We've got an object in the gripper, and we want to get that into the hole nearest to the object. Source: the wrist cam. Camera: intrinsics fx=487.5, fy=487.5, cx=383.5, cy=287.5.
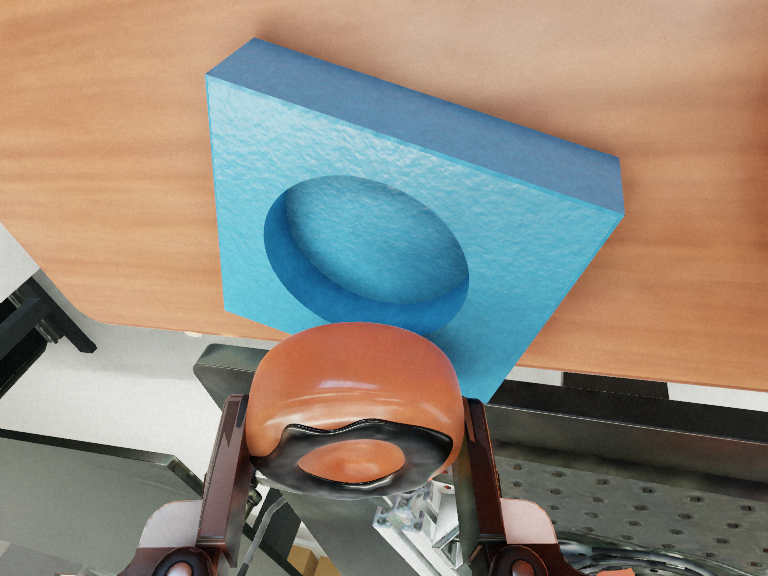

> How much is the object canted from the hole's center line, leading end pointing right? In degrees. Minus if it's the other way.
-17
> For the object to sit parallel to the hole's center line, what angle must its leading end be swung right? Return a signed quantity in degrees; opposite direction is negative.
17
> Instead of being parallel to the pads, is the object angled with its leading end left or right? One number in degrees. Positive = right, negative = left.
0
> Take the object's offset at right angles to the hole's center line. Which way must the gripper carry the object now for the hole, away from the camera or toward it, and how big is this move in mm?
Toward the camera, 25.4 mm.
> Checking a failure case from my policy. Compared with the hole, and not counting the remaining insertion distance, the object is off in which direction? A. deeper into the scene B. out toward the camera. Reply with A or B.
A
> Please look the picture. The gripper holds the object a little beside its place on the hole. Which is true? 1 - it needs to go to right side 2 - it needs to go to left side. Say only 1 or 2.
2
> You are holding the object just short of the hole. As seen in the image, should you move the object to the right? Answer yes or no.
No
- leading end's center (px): (356, 381)
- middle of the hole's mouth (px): (362, 268)
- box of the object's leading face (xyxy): [257, 318, 453, 428]
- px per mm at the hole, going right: 3.5
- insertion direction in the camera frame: [0.27, -0.69, 0.67]
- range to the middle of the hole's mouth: 14.1 cm
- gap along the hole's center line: 19.8 mm
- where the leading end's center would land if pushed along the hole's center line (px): (375, 331)
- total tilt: 18°
